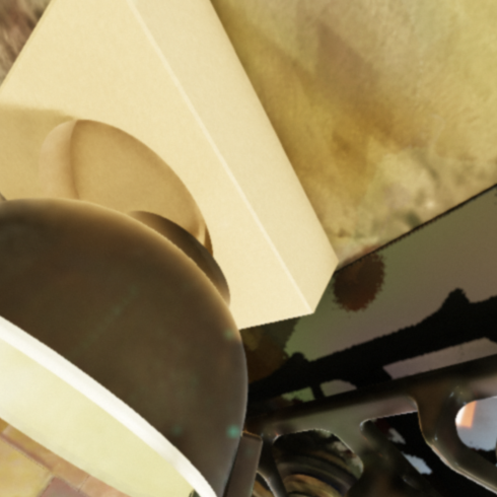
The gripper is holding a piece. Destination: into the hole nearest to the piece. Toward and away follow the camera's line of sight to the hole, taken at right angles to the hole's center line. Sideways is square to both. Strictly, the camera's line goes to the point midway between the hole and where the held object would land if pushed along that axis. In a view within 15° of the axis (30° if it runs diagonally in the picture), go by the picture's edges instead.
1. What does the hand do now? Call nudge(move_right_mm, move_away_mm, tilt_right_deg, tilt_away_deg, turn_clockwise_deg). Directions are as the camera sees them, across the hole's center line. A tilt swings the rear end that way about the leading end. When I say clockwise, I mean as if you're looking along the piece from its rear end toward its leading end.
nudge(-23.8, 36.9, -1, -5, 0)

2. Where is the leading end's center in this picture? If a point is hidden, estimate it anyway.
(169, 274)

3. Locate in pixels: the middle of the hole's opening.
(125, 230)

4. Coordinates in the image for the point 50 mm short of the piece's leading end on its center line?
(84, 376)

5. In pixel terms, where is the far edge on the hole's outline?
(92, 271)

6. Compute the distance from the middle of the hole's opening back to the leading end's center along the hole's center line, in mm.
30 mm

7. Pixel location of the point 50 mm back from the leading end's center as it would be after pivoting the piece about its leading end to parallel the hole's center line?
(86, 372)

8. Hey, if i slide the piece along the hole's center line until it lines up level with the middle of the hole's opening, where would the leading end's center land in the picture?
(206, 231)

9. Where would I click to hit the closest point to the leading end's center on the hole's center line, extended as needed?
(85, 268)
